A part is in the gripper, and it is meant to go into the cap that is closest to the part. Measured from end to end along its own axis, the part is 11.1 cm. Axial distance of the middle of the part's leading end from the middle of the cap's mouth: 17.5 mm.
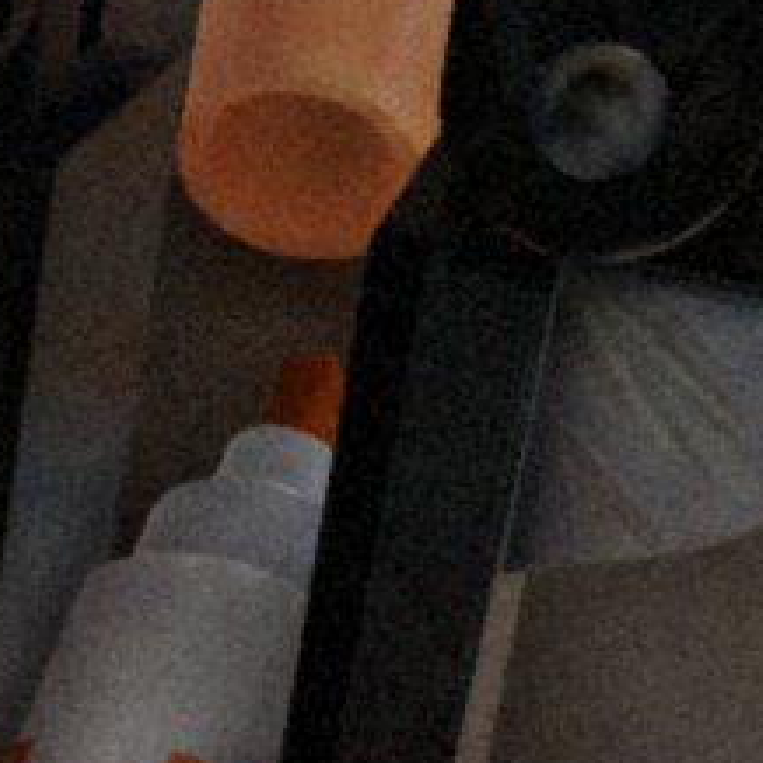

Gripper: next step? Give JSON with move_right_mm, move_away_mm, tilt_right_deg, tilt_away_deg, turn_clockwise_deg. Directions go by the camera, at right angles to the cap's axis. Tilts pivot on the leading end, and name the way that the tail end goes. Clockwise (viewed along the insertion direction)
{"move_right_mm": -4.2, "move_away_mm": 2.7, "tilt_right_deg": 5, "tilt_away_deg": 0, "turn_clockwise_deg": 0}
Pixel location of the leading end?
(320, 373)
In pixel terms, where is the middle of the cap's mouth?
(299, 172)
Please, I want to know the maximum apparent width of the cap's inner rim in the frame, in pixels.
206 px
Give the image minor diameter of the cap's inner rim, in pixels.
145 px
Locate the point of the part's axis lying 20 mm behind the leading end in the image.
(220, 655)
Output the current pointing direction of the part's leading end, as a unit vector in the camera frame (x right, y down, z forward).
[0.31, -0.76, 0.58]
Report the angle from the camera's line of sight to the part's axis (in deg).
51 deg
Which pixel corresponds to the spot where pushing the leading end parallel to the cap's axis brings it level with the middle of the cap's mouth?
(373, 157)
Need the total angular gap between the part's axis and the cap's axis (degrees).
5 deg
